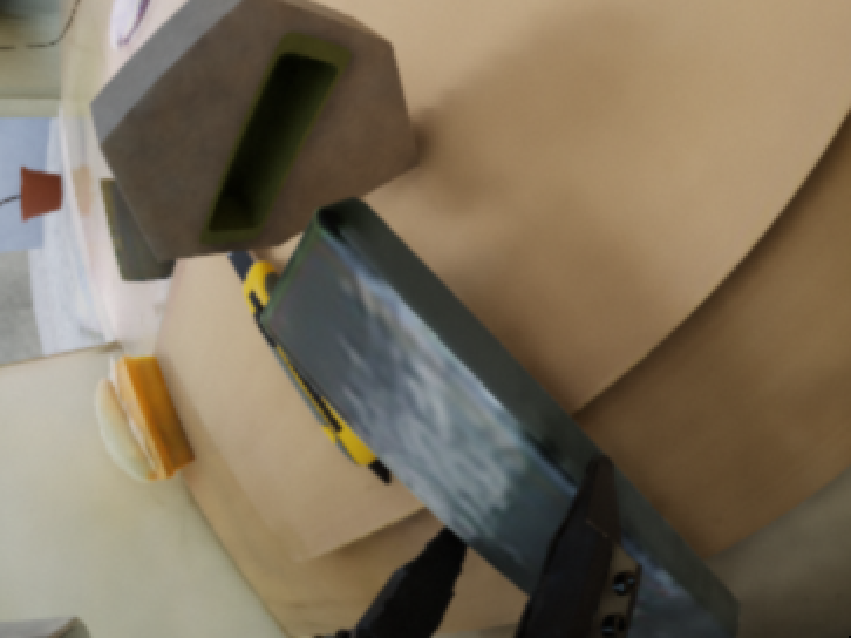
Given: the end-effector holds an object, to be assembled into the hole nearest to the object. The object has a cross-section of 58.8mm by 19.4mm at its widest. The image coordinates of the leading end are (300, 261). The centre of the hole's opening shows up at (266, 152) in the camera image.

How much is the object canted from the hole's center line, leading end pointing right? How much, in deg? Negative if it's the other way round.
-5

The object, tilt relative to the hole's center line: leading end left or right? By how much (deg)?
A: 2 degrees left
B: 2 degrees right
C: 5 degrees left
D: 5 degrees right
C

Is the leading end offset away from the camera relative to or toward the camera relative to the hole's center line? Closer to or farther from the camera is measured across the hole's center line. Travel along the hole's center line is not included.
Away

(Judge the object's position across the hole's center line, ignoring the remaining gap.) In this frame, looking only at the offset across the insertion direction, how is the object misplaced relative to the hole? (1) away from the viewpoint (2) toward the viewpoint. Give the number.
1

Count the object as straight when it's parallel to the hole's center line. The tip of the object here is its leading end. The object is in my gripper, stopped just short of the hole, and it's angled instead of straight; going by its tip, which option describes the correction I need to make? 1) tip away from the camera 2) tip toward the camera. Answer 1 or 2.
1

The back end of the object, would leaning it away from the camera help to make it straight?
No

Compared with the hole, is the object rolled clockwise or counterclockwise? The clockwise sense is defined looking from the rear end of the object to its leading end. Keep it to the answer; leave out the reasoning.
Counterclockwise
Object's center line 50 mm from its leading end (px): (405, 378)
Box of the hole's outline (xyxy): [206, 50, 341, 232]
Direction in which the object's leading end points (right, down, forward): [-0.67, -0.71, 0.22]
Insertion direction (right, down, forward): [-0.60, -0.70, 0.40]
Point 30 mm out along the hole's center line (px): (322, 224)
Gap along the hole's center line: 16 mm
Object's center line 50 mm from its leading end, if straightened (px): (393, 386)
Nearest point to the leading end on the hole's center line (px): (294, 188)
